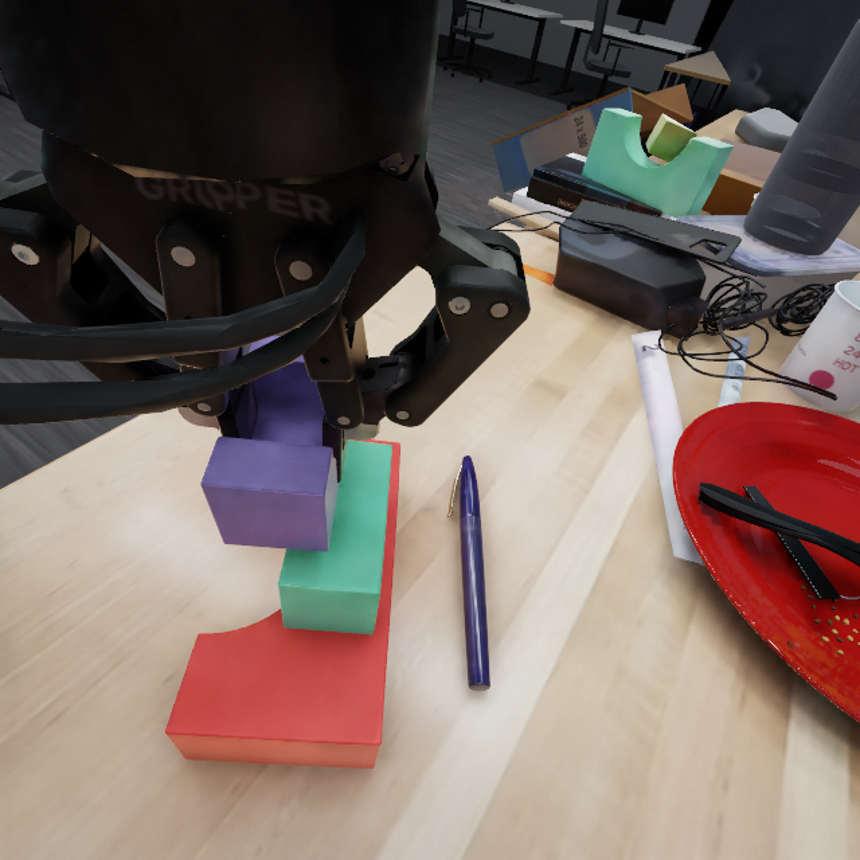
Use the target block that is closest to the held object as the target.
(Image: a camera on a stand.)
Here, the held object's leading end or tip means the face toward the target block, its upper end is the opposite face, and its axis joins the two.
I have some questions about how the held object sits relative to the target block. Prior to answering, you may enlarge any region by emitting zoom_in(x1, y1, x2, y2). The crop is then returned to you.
zoom_in(130, 400, 460, 730)
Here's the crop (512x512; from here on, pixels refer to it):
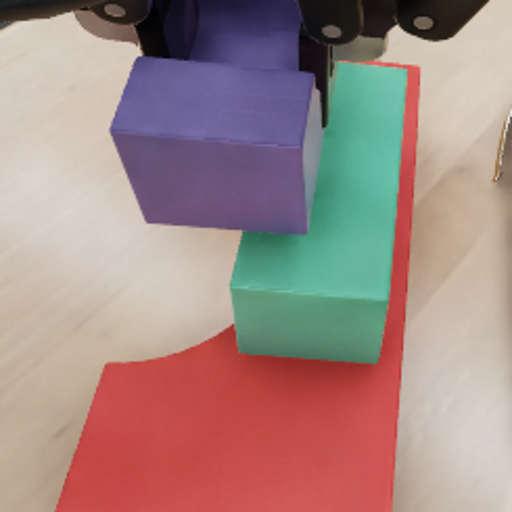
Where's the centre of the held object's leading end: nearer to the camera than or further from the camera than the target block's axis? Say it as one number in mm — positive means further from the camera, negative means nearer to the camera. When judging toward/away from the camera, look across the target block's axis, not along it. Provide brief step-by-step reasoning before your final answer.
Leading end at (257, 99), target block at (331, 161)
Gap along the axis ≈ 9.2 mm
Pushed straight on, it lands at (258, 121)
Its miss has a component of 43.2 px further from the camera
Scale that way ≈ 2.95 px/mm
Offset = 43.2 / 2.95 = 14.6 mm
Final answer: 14.6
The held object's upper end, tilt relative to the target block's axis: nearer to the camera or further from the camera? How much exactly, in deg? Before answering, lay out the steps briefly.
If it were straight, the held object would be seen about 41° from end-on
It's seen about 36° from end-on
Its upper end leans 41 - 36 = 5° nearer to the camera, so its leading end points further from the camera
Final answer: Nearer, 5°
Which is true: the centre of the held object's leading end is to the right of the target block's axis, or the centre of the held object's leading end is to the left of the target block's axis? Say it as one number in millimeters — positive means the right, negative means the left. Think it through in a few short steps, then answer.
Leading end at (257, 99), target block at (331, 161)
Gap along the axis ≈ 9.2 mm
Pushed straight on, it lands at (258, 121)
Its miss has a component of 71.2 px to the left
Scale that way ≈ 3.83 px/mm
Offset = 71.2 / 3.83 = 18.6 mm
Final answer: -18.6
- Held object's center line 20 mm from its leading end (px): (252, 50)
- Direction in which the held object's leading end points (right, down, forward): [-0.14, 0.64, 0.76]
